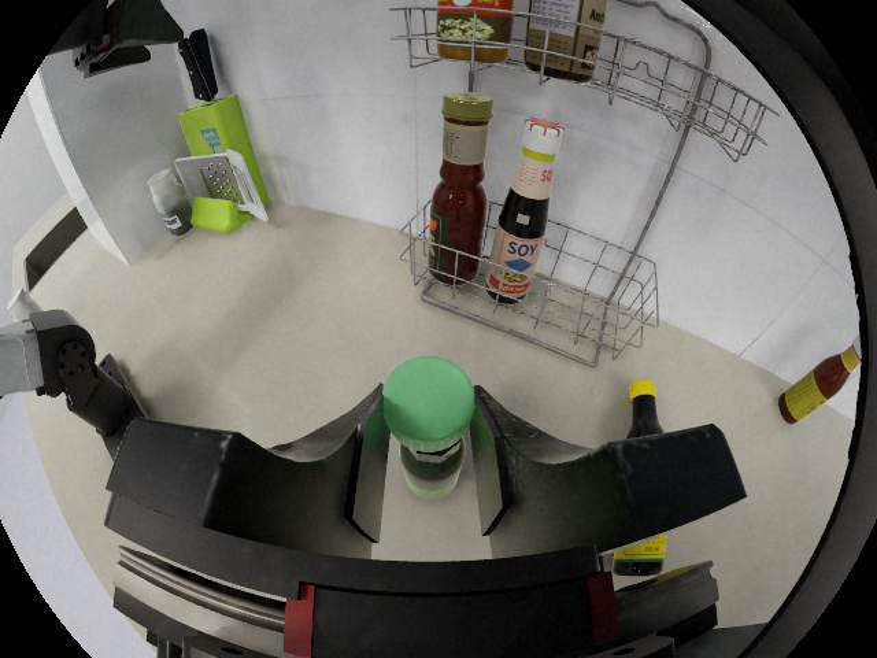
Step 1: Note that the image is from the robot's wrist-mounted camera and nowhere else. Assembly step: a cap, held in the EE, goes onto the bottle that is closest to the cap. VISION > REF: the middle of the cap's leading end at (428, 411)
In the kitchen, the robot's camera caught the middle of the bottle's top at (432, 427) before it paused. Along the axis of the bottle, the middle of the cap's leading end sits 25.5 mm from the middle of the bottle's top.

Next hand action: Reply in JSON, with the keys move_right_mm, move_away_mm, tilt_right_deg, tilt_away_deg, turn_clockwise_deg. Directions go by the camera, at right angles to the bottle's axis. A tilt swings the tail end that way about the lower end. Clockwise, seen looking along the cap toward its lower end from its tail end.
{"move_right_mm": 2.2, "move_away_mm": 2.0, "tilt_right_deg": -1, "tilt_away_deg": 2, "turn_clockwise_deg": 0}

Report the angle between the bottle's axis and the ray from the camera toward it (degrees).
20

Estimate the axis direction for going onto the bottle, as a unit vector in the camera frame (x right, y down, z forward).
[-0.02, 0.60, 0.80]

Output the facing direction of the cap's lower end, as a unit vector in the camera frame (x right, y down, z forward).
[-0.03, 0.58, 0.82]

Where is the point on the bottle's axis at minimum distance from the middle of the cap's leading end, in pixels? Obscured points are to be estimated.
(433, 407)

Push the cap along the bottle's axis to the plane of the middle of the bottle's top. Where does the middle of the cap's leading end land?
(428, 430)
